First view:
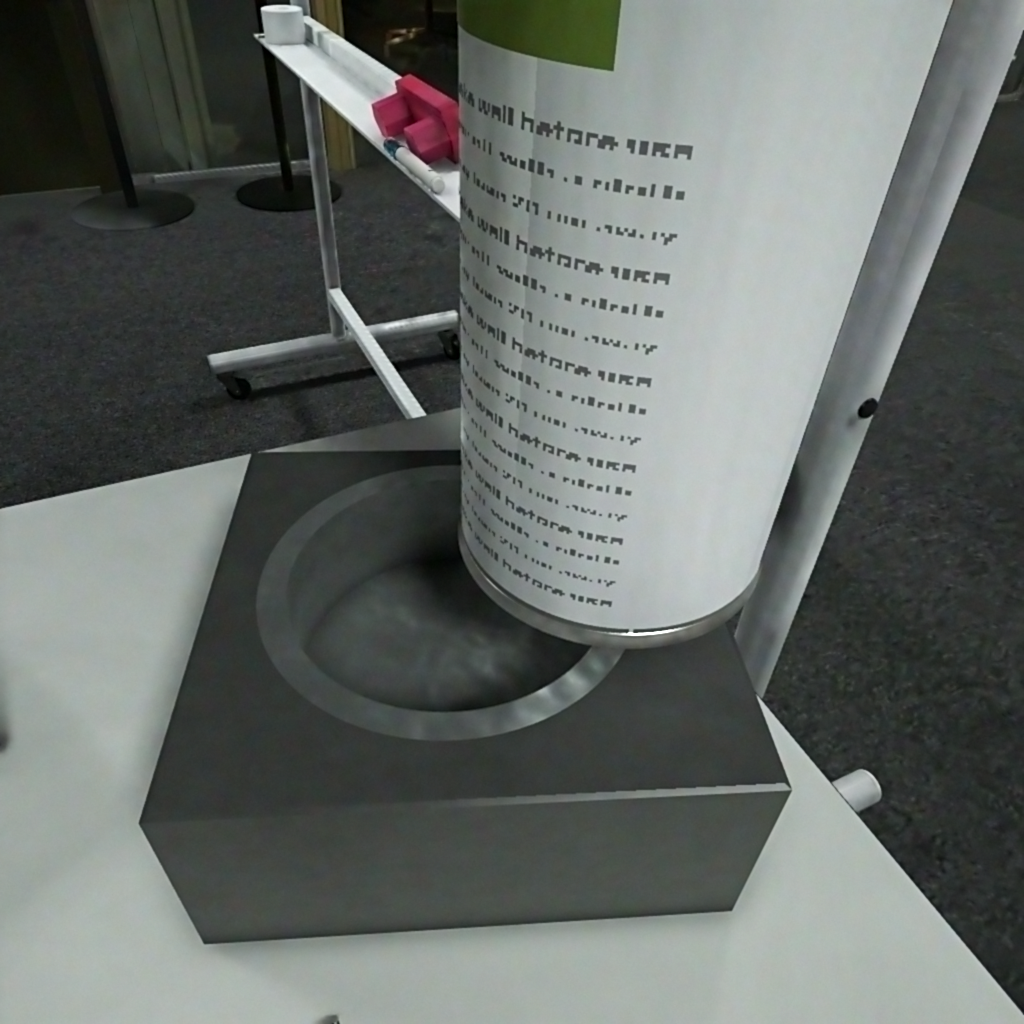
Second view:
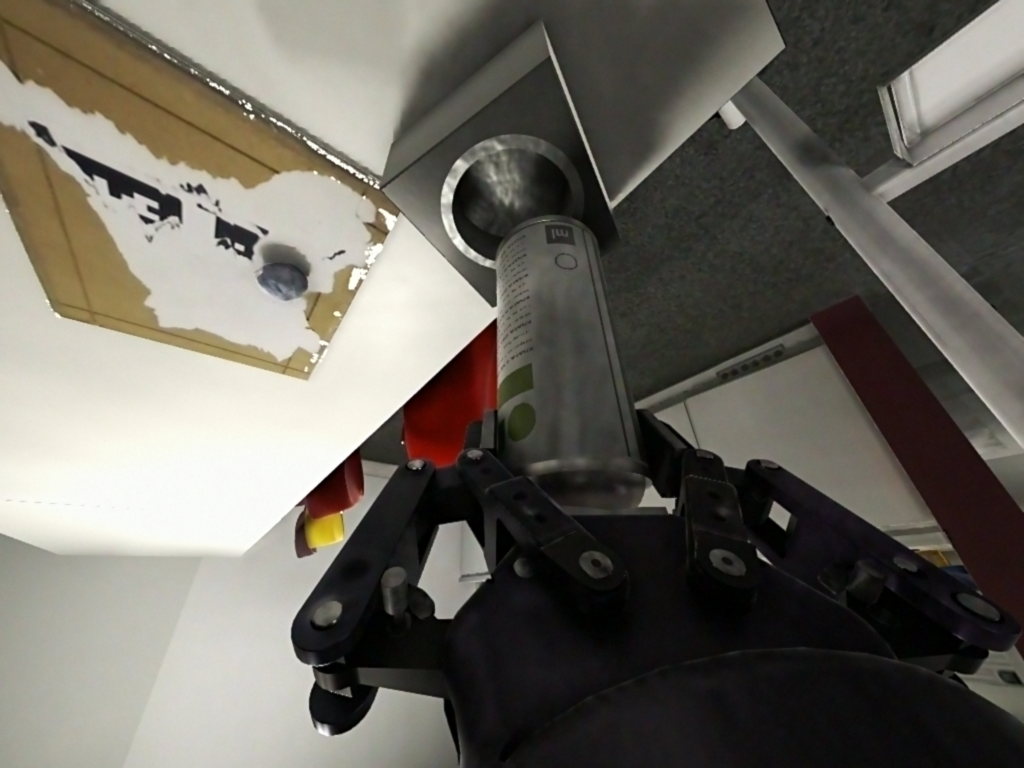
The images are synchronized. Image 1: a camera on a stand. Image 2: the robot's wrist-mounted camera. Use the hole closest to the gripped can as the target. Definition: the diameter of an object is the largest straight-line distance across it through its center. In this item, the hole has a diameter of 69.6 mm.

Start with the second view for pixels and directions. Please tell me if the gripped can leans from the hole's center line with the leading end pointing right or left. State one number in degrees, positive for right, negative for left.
1
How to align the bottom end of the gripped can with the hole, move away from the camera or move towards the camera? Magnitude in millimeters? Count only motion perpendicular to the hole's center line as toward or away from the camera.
Towards, 30.2 mm
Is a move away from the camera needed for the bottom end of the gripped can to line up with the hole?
No
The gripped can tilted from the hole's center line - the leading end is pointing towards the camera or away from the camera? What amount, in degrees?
0°
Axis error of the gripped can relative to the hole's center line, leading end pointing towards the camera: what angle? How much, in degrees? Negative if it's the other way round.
0
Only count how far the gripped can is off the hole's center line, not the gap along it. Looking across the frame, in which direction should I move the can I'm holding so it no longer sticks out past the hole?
To the left.
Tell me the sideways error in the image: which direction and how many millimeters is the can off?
Right, 17.5 mm
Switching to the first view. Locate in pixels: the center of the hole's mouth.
[450, 577]
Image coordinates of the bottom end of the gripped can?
[608, 530]
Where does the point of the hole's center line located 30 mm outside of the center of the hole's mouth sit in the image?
[447, 468]
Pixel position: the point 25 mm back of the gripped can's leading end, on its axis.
[623, 437]
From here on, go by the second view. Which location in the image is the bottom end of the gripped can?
[546, 262]
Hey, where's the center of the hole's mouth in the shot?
[512, 214]
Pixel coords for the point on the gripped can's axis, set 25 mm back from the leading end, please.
[550, 291]
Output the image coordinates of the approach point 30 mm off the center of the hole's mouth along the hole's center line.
[514, 248]
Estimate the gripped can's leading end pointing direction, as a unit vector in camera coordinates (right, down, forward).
[-0.03, -0.86, 0.51]
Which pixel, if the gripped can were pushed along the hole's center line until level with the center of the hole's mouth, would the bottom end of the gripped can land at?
[545, 253]
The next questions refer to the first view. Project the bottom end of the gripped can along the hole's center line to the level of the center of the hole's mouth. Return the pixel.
[603, 561]
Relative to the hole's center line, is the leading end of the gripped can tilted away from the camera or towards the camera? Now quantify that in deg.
Away, 1°
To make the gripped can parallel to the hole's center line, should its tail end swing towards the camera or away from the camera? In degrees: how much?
Away, 1°
